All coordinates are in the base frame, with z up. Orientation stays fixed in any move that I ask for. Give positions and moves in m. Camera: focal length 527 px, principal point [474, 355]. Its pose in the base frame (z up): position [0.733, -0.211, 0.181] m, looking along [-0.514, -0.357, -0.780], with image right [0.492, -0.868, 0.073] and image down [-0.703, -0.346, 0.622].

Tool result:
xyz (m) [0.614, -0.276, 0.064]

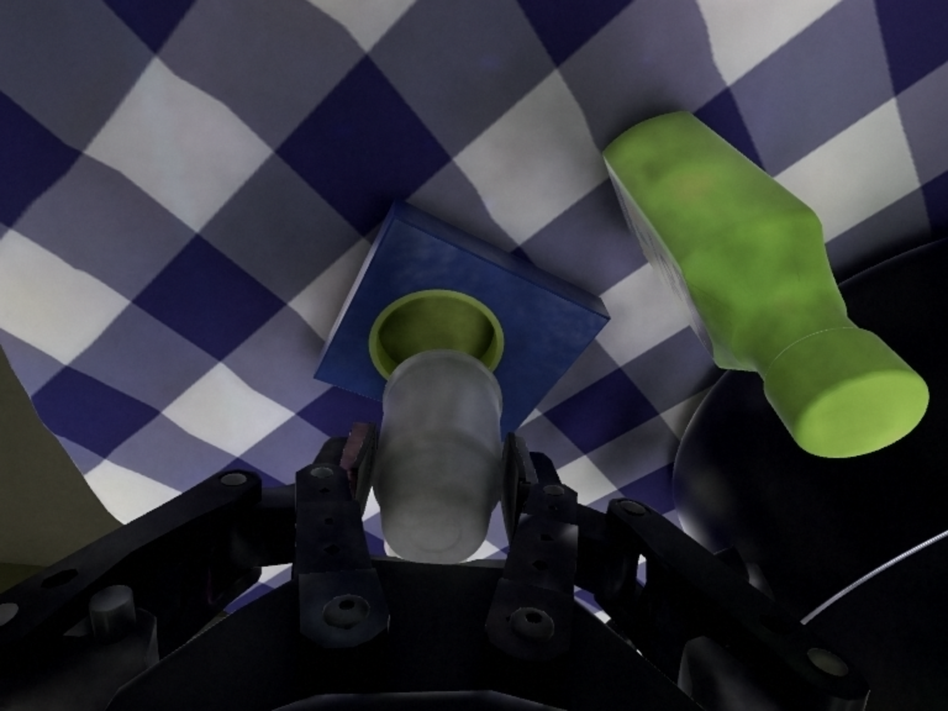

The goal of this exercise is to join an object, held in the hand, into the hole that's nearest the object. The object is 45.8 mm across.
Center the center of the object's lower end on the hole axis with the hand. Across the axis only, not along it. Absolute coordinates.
[0.625, -0.268, 0.064]

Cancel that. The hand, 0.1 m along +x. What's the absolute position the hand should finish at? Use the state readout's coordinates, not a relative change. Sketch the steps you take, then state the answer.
Now at [0.614, -0.276, 0.064]
Move by [0.100, 0.000, 0.000]
x: 0.614 + 0.100 = 0.714
y: -0.276 + 0.000 = -0.276
z: 0.064 + 0.000 = 0.064
=> [0.714, -0.276, 0.064]
